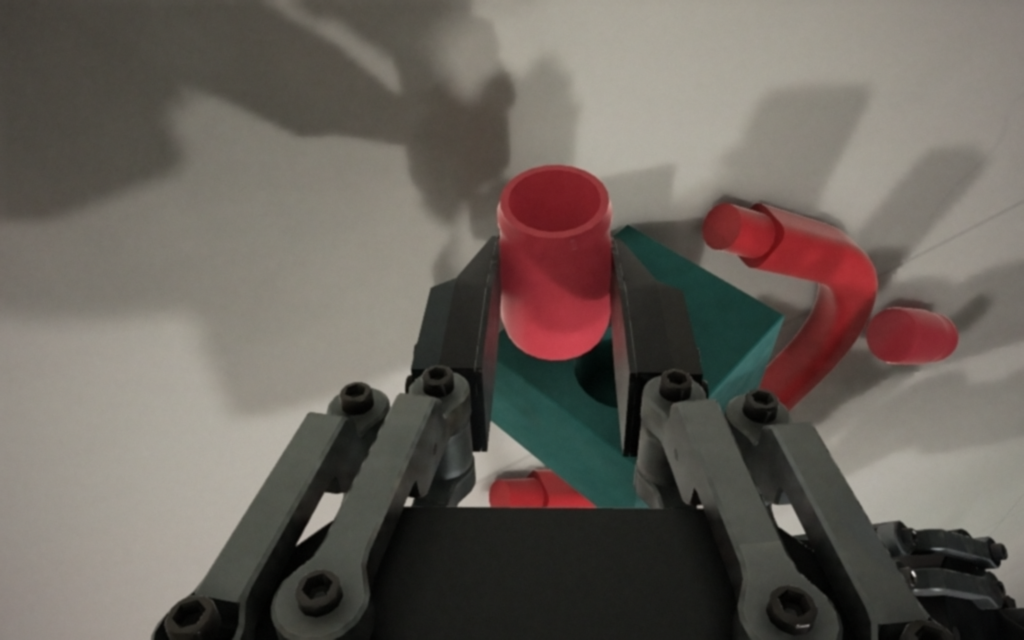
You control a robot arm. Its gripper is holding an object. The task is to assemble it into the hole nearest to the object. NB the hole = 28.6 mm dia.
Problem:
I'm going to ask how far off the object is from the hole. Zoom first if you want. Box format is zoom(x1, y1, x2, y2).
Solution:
zoom(260, 80, 720, 540)
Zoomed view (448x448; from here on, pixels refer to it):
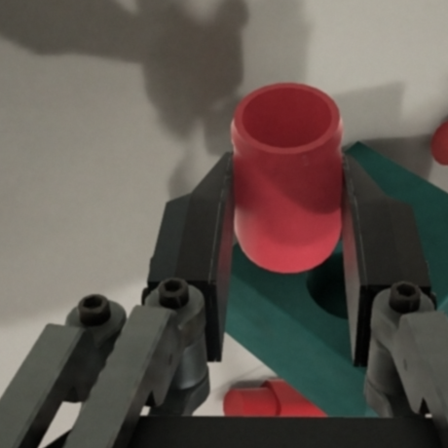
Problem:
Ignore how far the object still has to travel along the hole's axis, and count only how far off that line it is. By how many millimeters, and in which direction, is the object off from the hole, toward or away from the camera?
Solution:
3.3 mm toward the camera
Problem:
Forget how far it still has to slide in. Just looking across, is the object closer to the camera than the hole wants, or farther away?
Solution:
closer
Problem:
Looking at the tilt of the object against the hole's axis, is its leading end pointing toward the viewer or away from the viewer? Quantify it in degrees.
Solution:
Toward, 1°
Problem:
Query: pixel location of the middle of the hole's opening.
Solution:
[355, 278]
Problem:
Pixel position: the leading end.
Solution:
[288, 236]
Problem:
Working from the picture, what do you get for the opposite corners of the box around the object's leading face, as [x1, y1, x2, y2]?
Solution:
[239, 200, 337, 276]
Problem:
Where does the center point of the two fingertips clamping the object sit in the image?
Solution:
[287, 162]
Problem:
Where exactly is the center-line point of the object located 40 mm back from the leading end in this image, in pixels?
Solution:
[286, 123]
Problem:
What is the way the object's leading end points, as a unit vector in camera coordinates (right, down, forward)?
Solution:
[0.05, 0.64, 0.77]
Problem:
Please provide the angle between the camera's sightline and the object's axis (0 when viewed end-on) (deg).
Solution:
39°
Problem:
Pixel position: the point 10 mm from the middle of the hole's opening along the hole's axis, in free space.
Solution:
[357, 257]
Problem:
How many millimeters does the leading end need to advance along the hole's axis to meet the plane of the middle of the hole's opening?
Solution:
21.7 mm
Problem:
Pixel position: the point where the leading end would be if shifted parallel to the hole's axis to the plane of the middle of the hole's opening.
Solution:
[288, 283]
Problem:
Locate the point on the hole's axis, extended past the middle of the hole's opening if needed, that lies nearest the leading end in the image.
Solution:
[360, 230]
